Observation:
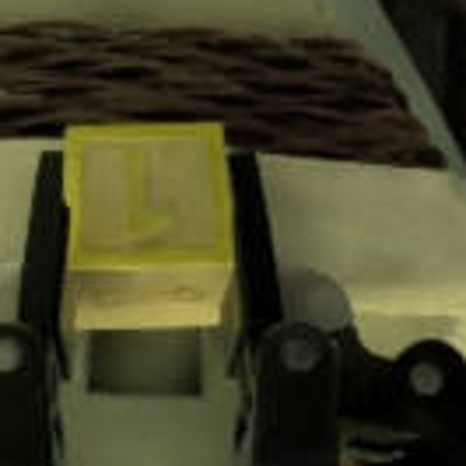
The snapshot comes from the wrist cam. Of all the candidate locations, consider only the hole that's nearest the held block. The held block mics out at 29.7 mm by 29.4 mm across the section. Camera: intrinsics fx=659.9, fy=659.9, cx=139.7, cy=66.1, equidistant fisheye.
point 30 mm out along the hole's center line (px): (152, 283)
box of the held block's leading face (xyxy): [74, 202, 220, 330]
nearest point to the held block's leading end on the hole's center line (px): (153, 271)
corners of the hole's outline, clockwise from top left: (90, 282), (207, 286), (210, 397), (80, 392)
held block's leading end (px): (144, 263)
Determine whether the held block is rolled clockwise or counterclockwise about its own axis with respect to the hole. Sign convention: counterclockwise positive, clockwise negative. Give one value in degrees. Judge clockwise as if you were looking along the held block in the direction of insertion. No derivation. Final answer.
4
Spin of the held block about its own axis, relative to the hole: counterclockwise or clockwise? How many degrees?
4° counterclockwise
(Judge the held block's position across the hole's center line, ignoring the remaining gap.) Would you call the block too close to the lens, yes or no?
No
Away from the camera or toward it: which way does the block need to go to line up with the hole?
toward
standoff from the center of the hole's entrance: 35.1 mm
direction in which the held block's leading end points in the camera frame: [-0.01, 0.67, 0.74]
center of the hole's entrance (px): (147, 338)
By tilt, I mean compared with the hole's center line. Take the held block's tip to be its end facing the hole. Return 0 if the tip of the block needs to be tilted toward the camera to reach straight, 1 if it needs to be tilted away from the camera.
0
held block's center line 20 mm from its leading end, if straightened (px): (147, 210)
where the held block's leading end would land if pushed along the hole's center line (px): (140, 331)
